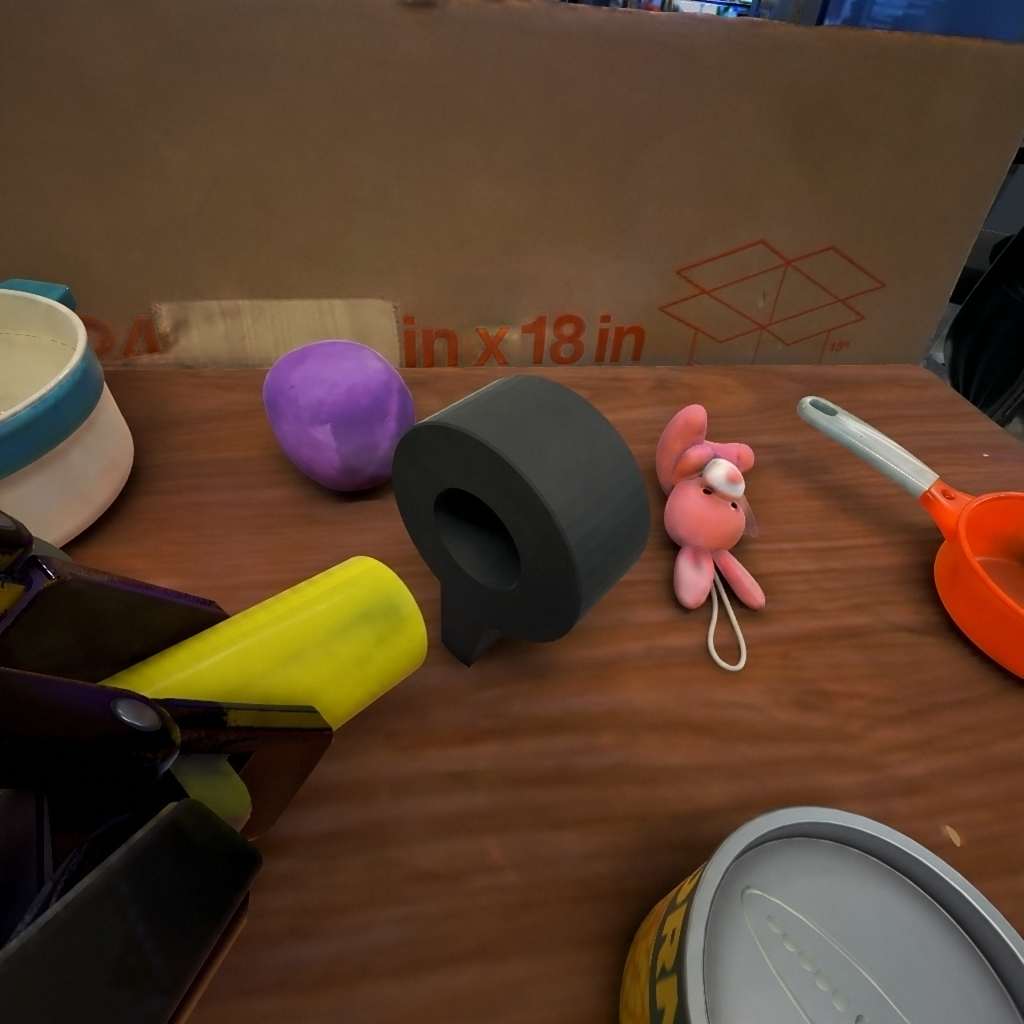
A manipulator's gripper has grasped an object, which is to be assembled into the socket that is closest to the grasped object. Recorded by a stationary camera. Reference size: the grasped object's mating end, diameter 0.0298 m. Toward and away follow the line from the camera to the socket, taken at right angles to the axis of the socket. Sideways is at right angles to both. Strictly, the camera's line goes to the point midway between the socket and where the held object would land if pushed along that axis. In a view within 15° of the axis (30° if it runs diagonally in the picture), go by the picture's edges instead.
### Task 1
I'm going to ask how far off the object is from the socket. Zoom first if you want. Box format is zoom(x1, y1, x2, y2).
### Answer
zoom(260, 400, 670, 810)
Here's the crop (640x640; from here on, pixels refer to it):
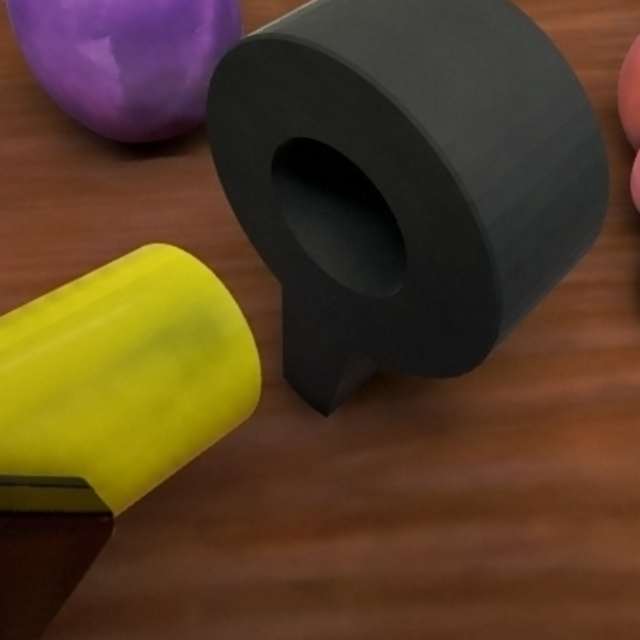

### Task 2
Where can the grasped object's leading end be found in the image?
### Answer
(191, 334)

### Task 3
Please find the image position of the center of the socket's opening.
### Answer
(336, 219)

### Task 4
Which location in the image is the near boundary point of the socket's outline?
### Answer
(377, 188)

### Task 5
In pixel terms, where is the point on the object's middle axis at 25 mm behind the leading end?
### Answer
(40, 425)

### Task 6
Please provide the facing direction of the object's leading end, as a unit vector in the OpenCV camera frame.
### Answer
[0.61, -0.34, 0.72]

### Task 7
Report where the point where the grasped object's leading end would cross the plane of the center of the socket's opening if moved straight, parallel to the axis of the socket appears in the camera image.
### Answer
(333, 225)

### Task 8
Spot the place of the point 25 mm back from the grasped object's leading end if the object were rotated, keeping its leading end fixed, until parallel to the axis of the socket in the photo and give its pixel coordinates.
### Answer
(42, 448)

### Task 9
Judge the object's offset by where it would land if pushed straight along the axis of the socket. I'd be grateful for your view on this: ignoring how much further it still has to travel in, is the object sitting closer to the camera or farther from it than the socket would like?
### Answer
farther

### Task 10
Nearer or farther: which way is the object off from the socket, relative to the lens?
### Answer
Farther

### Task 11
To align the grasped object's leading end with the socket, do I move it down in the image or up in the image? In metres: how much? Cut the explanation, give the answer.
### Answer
Up, 0.0006 m

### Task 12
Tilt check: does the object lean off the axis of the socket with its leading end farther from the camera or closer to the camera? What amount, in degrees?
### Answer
Farther, 11.6°

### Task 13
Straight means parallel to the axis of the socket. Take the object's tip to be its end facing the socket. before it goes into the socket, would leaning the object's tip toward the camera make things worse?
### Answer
no
